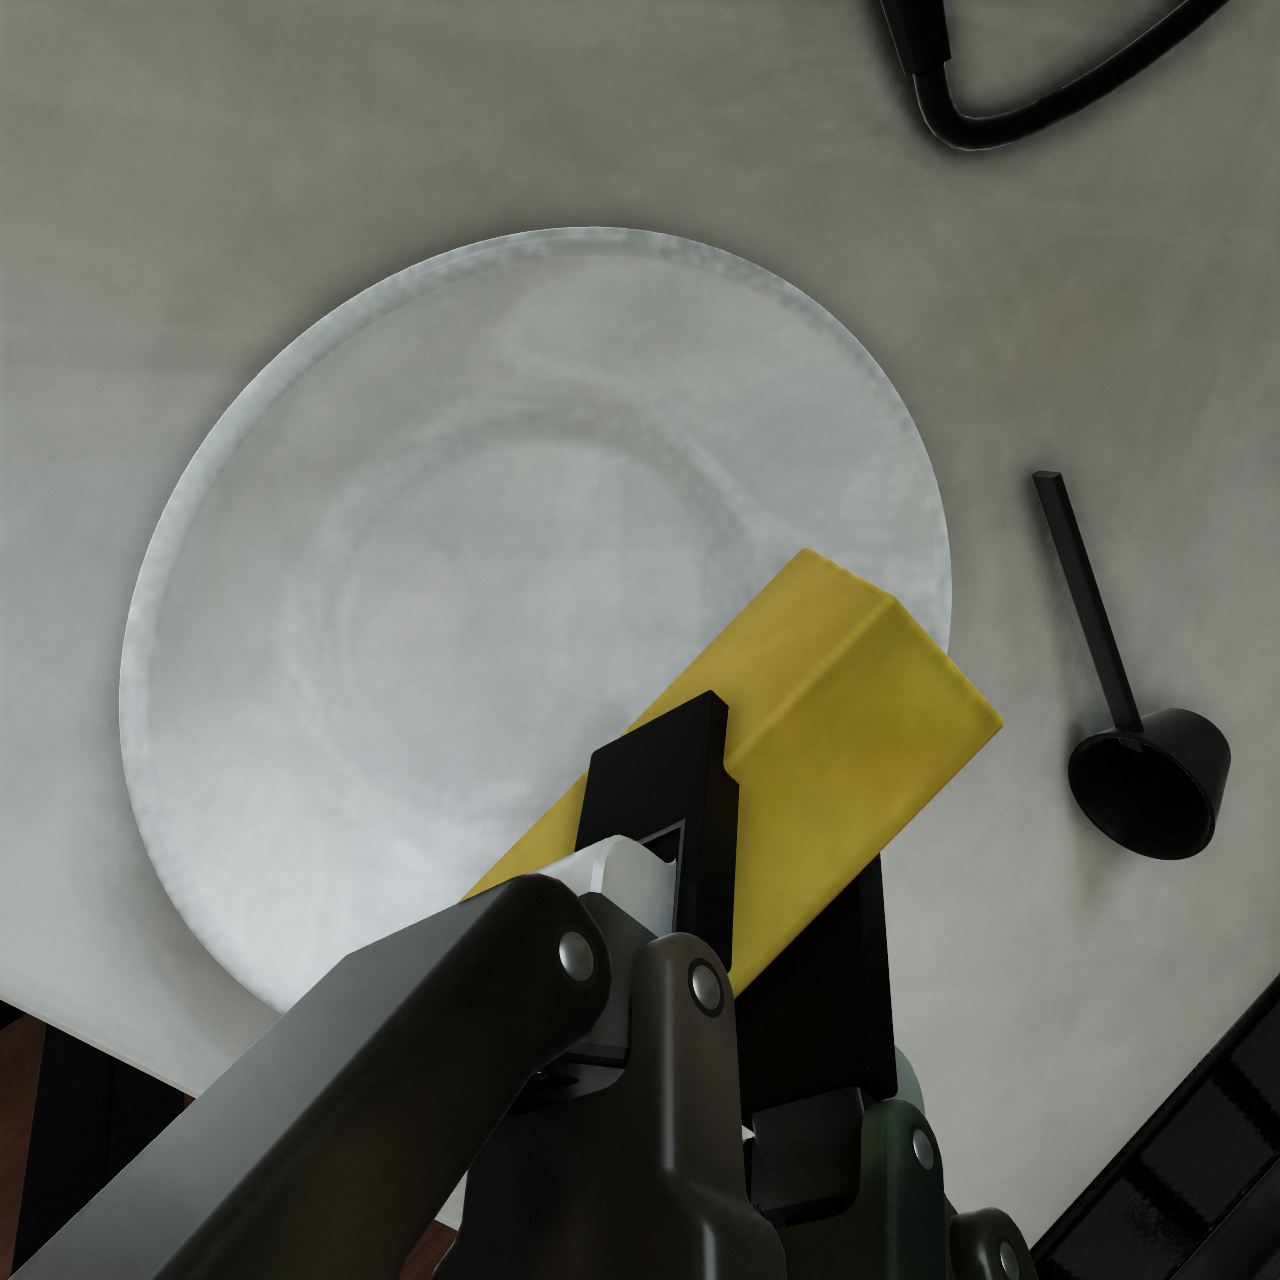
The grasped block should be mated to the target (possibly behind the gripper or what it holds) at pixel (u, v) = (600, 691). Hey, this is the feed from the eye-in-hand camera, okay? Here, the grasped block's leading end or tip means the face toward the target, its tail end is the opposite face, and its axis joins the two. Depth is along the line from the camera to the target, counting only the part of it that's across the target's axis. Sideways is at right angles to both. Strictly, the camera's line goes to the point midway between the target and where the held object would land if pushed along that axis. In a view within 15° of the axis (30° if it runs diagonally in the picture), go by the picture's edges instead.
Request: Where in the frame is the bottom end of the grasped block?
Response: [667, 799]
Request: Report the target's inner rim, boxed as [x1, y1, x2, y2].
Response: [158, 256, 939, 1043]
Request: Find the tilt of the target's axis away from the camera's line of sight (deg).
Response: 30 deg
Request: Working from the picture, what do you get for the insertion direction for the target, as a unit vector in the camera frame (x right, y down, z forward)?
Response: [-0.38, -0.31, 0.87]
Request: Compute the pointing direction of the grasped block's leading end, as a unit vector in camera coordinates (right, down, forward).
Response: [-0.31, -0.33, 0.89]
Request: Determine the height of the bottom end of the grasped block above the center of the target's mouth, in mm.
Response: 13 mm
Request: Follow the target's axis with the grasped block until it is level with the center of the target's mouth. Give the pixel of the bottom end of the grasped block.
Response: [636, 765]
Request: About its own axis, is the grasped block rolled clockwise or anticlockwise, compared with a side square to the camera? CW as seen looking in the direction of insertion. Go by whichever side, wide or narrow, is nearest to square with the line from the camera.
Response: Anticlockwise
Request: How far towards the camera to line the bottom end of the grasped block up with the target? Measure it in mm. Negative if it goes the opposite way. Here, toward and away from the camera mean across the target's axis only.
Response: +15
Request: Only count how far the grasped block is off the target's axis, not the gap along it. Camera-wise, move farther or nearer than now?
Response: Nearer
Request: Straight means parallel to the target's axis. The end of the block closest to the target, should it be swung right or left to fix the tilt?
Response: It should be swung left.
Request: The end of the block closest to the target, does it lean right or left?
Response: It leans right.
